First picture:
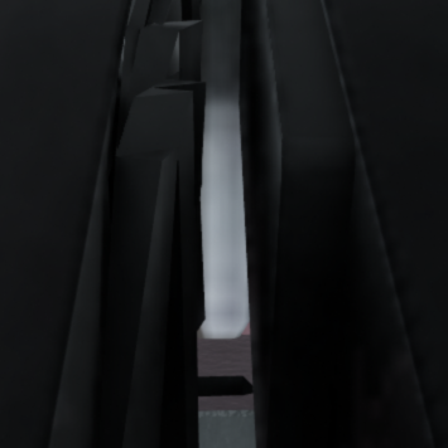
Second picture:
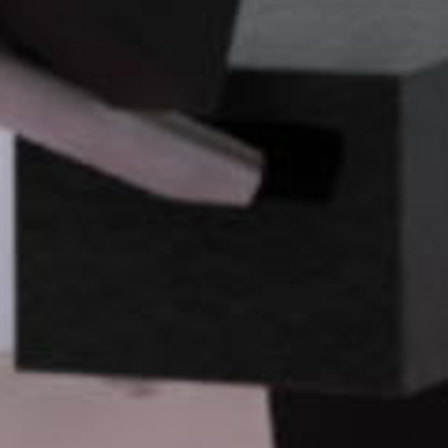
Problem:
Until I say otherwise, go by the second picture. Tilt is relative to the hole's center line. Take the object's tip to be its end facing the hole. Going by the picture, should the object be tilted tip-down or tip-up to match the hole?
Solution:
tip-up

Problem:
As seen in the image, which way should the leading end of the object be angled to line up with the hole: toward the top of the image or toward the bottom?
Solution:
top

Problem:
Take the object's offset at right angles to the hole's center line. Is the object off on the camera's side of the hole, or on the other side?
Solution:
the other side

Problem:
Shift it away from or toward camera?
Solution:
Toward

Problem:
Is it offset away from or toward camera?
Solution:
Away

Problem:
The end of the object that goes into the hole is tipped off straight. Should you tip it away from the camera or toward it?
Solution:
toward

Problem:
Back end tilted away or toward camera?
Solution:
toward
